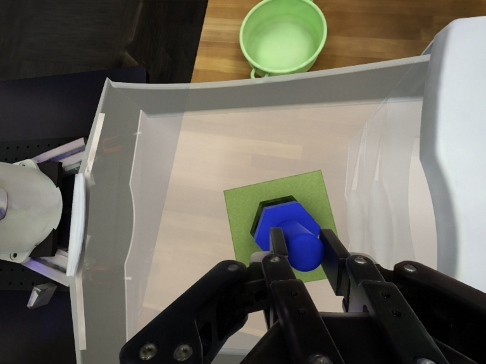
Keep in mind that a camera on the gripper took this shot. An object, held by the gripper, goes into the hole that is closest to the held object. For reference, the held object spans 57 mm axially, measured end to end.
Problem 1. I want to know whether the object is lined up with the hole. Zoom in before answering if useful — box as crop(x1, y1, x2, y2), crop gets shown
crop(210, 150, 350, 290)
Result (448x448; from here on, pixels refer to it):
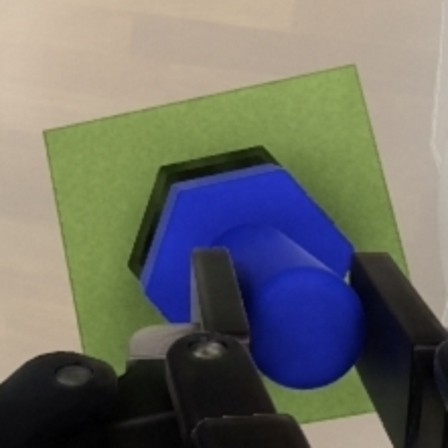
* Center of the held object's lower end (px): (238, 258)
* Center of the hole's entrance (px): (230, 246)
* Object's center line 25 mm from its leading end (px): (264, 285)
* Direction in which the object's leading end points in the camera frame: [-0.06, -0.05, 1.00]
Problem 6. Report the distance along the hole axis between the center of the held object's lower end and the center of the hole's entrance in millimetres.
Unclear when looking along the axis: roughly 0 to 14 mm. A side view would settle it.
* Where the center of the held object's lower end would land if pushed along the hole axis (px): (238, 258)
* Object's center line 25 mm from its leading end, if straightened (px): (239, 261)
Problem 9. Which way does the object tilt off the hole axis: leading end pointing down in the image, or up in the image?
Up
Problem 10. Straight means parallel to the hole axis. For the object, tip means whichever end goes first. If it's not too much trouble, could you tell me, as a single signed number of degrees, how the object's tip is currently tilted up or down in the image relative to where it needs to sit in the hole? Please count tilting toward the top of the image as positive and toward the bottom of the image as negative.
+12°
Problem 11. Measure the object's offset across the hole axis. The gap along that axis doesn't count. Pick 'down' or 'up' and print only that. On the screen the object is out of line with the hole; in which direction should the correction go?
up
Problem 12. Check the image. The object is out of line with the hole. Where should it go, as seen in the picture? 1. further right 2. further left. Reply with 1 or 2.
2
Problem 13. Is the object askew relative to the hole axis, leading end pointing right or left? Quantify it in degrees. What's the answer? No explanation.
Left, 12°
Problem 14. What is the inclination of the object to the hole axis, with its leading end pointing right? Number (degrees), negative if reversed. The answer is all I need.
-12
